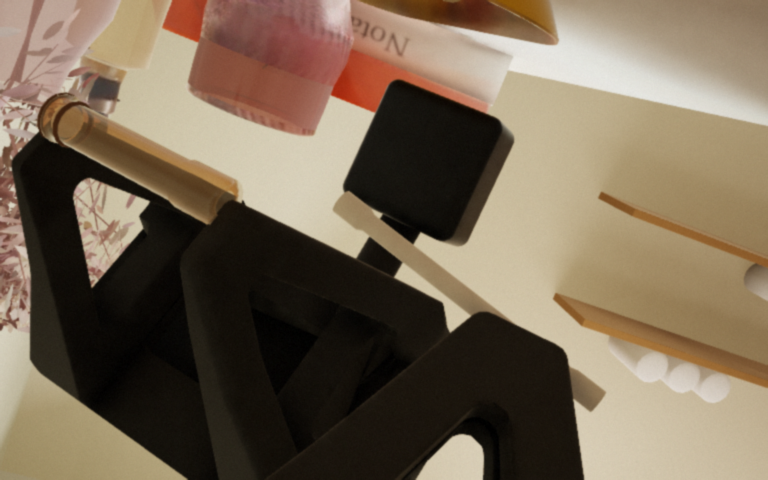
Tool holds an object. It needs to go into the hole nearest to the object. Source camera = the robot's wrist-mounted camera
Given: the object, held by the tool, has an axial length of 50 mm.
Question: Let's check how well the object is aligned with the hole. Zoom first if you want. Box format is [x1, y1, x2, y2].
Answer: [140, 40, 540, 440]
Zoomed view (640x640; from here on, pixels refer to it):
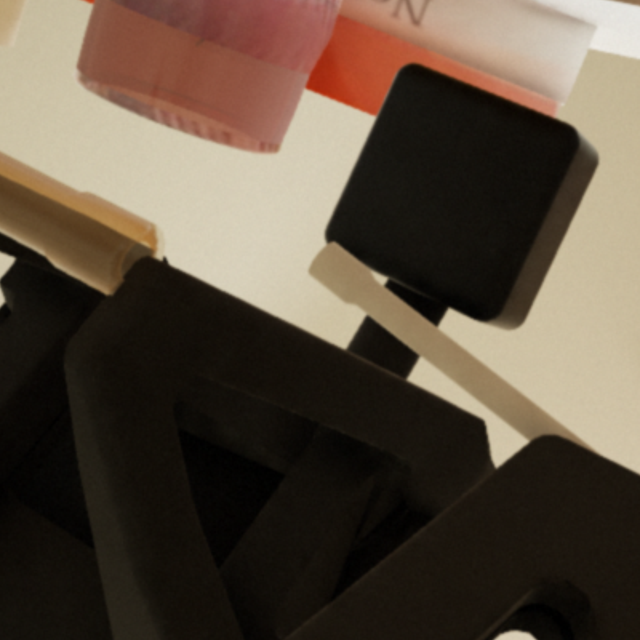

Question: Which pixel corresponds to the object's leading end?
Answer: [320, 257]

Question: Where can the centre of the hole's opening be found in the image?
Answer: [135, 261]

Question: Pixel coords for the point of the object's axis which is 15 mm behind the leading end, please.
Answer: [436, 347]

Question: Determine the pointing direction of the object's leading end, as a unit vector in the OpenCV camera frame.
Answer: [-0.77, -0.60, 0.22]

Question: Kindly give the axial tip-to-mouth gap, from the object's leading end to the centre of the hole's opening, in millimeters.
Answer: 21

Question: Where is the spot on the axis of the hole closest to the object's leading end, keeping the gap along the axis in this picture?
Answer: [295, 333]

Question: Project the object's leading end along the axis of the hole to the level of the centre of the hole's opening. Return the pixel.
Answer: [156, 189]

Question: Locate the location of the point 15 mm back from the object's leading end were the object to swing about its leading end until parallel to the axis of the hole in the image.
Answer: [448, 310]

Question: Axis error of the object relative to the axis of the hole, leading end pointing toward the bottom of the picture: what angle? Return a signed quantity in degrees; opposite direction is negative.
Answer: -14

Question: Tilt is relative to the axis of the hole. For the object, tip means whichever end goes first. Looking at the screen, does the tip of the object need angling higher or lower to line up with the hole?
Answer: Lower

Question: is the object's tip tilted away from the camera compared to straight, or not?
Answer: no

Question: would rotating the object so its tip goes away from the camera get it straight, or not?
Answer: yes

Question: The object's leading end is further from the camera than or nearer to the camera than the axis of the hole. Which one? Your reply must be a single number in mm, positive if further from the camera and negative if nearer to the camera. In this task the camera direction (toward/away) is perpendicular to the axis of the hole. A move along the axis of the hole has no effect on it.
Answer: -2

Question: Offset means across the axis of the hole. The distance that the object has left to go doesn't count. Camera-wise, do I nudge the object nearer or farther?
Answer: farther

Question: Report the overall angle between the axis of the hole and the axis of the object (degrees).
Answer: 18
